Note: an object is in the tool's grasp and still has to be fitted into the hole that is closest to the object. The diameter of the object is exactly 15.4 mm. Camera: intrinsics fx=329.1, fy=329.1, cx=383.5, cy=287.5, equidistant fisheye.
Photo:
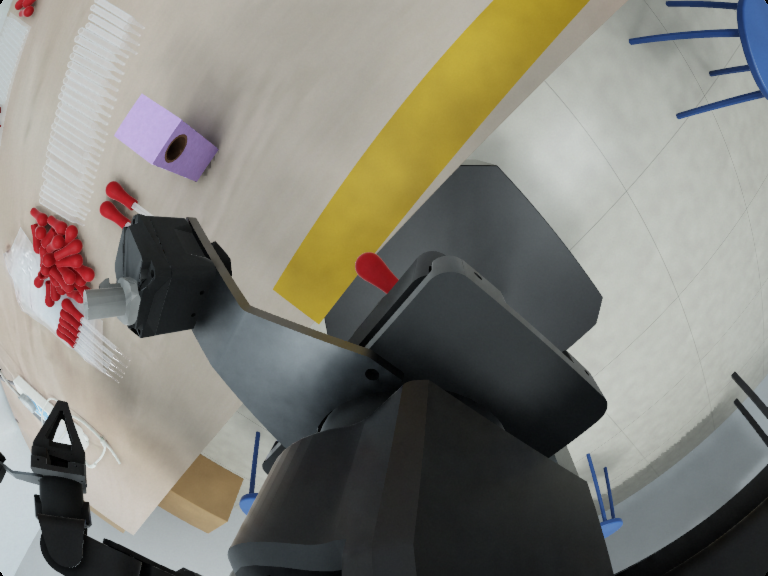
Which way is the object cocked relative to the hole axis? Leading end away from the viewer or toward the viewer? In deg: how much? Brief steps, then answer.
If it were straight, the object would be seen about 96° from end-on
It's seen about 78° from end-on
Its back end leans 96 - 78 = 18° toward the viewer, so its leading end points away from the viewer
=> away, 18 degrees
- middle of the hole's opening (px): (176, 148)
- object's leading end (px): (358, 257)
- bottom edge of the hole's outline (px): (168, 160)
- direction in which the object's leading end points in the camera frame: [-0.75, -0.65, 0.08]
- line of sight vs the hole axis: 59 degrees
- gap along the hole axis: 128.0 mm
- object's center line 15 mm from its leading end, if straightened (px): (380, 272)
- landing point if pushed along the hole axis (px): (184, 136)
